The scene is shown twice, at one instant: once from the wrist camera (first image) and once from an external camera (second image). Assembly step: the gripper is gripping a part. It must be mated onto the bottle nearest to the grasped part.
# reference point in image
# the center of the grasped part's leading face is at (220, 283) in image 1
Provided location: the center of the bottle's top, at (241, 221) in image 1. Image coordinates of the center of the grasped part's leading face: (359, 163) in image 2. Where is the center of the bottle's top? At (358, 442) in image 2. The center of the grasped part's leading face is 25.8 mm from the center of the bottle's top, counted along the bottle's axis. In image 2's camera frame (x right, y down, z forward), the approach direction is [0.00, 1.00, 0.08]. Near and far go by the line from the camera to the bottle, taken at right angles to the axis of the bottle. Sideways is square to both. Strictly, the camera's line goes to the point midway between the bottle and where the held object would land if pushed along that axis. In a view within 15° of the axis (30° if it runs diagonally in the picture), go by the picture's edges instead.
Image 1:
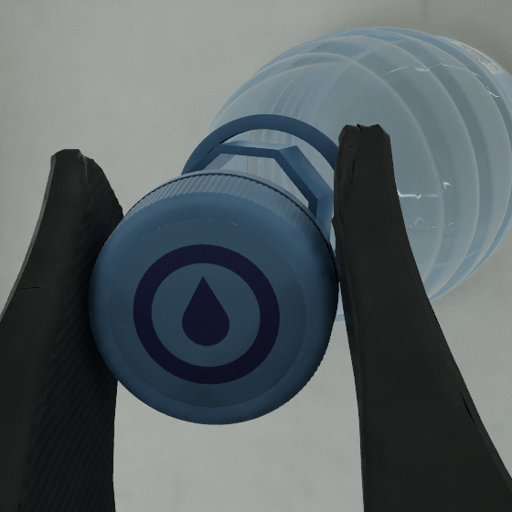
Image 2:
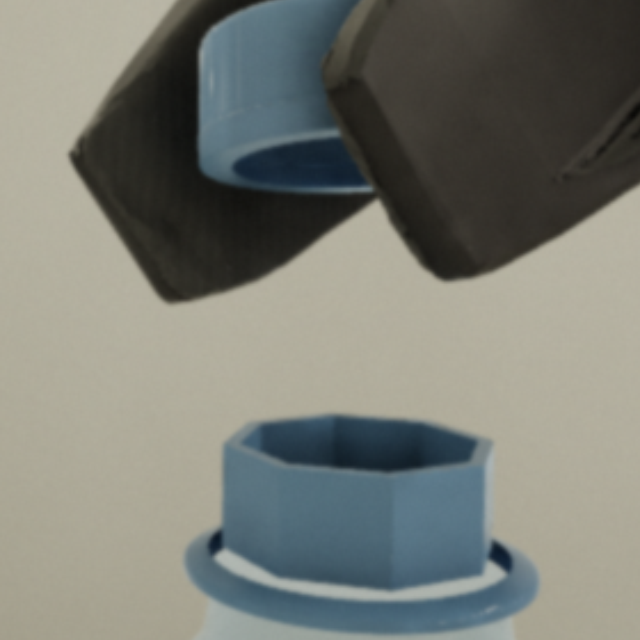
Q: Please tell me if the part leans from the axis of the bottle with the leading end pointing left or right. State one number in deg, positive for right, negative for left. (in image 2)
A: +3

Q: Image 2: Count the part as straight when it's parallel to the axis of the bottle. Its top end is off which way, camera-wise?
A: Away from the camera.

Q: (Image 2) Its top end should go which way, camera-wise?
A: Toward the camera.
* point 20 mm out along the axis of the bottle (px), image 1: (193, 239)
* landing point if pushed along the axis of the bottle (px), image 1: (278, 253)
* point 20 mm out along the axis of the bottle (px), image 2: (361, 229)

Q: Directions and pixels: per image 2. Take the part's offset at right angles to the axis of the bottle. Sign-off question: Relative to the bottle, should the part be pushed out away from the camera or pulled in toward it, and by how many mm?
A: In toward the camera, 8 mm

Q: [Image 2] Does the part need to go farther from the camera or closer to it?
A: Closer to the camera, by 8 mm.
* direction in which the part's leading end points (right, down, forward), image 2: [0.01, 0.99, -0.16]
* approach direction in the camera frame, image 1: [0.44, -0.19, 0.88]
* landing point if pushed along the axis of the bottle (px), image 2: (356, 424)
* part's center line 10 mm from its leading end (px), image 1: (209, 307)
